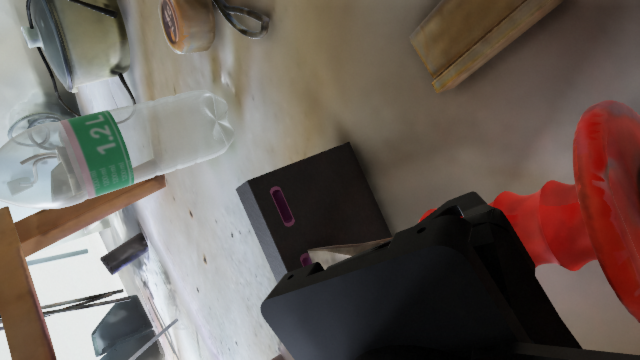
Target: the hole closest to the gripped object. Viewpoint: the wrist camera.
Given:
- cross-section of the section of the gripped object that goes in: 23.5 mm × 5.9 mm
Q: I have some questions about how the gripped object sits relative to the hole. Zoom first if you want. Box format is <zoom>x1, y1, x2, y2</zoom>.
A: <zoom>260, 220, 360, 320</zoom>
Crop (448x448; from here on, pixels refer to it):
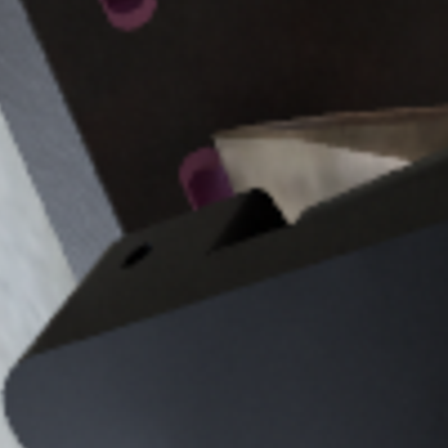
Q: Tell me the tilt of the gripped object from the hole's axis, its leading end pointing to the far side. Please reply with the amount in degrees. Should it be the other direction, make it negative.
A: -7
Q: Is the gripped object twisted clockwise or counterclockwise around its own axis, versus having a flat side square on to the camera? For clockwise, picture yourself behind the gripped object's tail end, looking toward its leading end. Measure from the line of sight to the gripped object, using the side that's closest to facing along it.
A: Counterclockwise
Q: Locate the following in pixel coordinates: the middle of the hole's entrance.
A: (234, 239)
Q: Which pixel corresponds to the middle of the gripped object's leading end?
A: (241, 204)
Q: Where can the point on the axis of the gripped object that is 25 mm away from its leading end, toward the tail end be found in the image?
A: (340, 189)
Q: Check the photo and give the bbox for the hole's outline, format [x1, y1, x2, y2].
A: [190, 163, 277, 316]
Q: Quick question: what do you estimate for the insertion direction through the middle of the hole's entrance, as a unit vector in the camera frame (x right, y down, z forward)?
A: [-0.47, 0.24, 0.85]
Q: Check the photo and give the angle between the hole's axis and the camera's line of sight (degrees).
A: 27°
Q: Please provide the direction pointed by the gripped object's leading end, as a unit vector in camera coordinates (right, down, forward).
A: [-0.58, 0.25, 0.78]
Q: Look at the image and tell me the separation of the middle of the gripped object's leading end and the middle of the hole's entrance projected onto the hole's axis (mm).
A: 4.9 mm
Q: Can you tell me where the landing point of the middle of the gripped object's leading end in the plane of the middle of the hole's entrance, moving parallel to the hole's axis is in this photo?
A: (227, 206)
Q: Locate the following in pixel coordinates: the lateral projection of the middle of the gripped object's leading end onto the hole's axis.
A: (248, 237)
